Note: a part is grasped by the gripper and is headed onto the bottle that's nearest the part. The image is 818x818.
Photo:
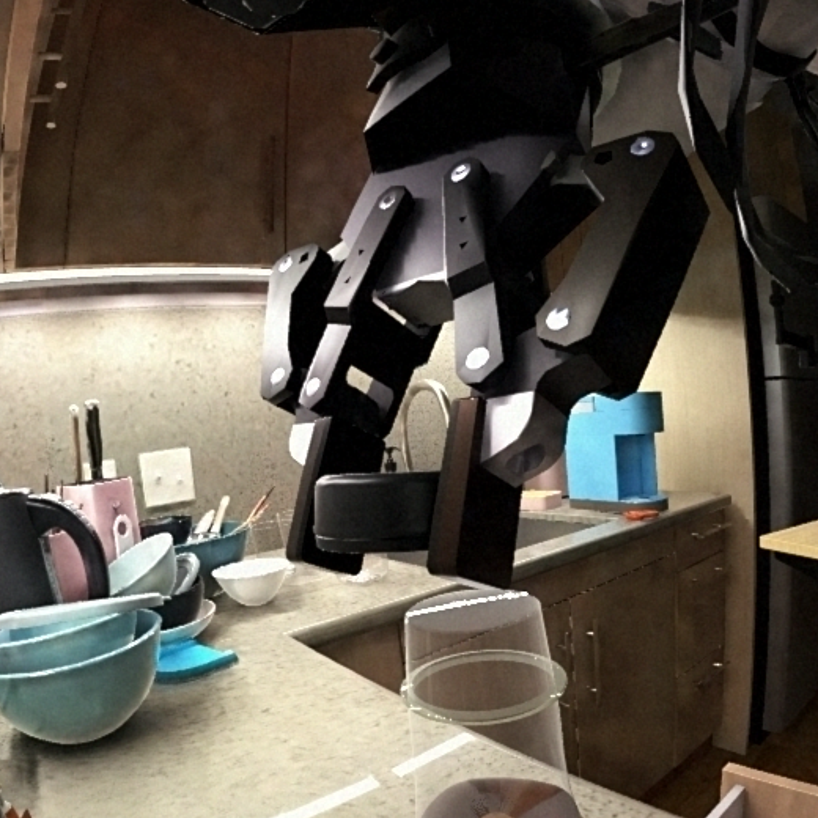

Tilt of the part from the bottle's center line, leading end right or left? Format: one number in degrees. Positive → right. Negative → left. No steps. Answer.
-3.3
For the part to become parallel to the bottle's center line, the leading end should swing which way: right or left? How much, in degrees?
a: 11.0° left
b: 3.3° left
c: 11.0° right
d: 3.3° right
d
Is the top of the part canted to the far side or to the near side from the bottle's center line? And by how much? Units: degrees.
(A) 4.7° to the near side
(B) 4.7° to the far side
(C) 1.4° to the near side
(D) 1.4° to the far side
B
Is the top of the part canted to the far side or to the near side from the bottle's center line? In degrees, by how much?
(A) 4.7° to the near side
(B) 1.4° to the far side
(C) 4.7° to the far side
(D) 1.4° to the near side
C
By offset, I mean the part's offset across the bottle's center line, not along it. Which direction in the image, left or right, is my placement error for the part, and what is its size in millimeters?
Left, 14.8 mm
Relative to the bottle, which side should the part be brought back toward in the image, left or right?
Right
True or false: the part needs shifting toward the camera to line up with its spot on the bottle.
True
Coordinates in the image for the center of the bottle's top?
(472, 607)
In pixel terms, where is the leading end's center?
(400, 542)
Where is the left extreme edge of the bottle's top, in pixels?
(403, 614)
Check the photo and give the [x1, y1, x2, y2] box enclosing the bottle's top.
[405, 587, 540, 631]
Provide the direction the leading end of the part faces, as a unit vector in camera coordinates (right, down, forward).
[0.03, 1.00, 0.05]
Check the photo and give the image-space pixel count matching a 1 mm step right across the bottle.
4.4
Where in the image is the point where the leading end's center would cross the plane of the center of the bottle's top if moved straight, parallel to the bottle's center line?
(407, 602)
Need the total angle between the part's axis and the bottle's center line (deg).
5.8
